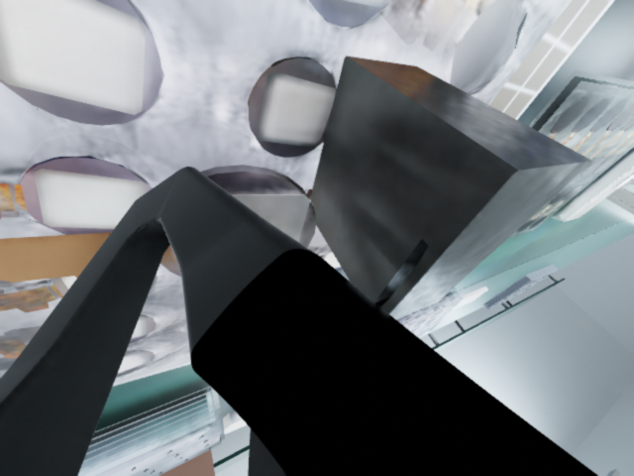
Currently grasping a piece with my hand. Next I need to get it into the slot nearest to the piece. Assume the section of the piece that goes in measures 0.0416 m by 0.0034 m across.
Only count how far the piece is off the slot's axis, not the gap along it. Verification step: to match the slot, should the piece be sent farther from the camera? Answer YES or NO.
YES

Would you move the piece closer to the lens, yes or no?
No

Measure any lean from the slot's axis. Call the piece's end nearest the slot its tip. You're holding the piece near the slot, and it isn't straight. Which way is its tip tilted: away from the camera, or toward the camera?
toward

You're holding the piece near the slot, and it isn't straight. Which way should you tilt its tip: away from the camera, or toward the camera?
away

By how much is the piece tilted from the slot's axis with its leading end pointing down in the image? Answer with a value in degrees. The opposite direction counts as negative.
+4

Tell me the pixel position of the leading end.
[314, 229]

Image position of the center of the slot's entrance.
[397, 279]

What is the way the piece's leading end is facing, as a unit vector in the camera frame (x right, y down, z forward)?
[0.92, -0.12, 0.38]

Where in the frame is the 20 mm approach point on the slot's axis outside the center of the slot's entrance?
[354, 294]

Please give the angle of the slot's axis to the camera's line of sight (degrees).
50 deg

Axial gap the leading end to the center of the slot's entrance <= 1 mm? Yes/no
no

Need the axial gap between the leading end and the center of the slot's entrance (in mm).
33.7 mm

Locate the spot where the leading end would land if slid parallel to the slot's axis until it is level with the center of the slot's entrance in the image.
[399, 213]
